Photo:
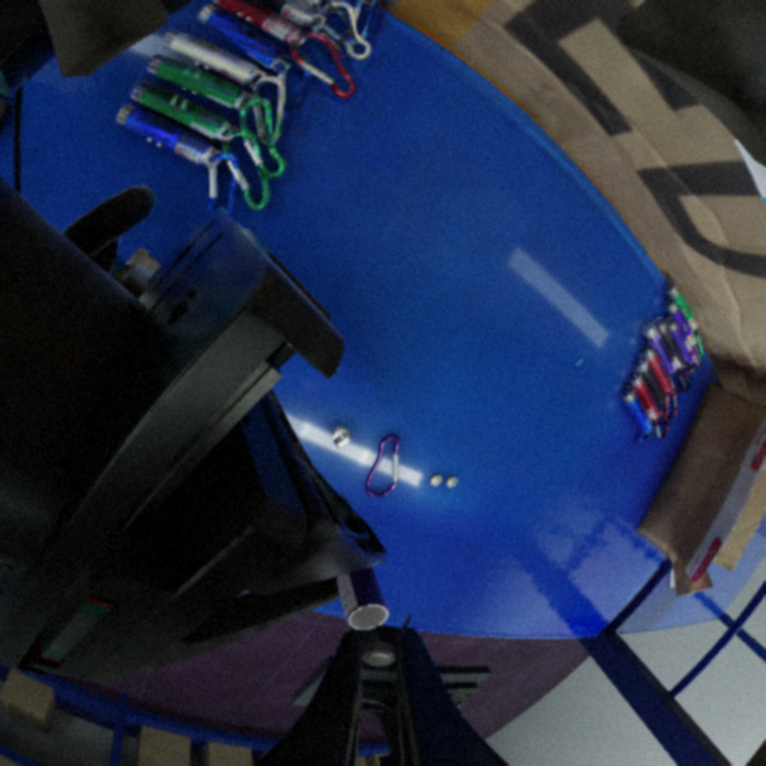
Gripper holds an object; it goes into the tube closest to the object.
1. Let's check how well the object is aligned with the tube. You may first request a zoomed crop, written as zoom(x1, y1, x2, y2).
zoom(300, 570, 450, 720)
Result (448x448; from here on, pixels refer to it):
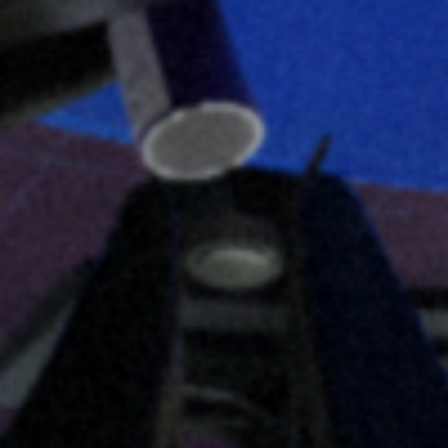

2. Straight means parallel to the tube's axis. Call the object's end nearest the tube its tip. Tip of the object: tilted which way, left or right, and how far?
14.0° to the right

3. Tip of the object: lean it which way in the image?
Left

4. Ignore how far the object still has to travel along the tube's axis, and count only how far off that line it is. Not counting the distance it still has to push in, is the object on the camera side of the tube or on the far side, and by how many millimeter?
On the camera side, 1.5 mm.

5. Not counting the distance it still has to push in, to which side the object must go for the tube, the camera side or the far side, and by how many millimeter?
To the far side, 1.5 mm.
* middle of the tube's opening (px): (202, 141)
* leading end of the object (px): (235, 238)
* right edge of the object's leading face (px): (284, 234)
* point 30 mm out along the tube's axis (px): (284, 399)
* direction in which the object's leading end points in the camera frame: [0.01, -0.27, 0.96]
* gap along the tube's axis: 13.2 mm
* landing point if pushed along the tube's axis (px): (202, 133)
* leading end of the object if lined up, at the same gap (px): (235, 247)
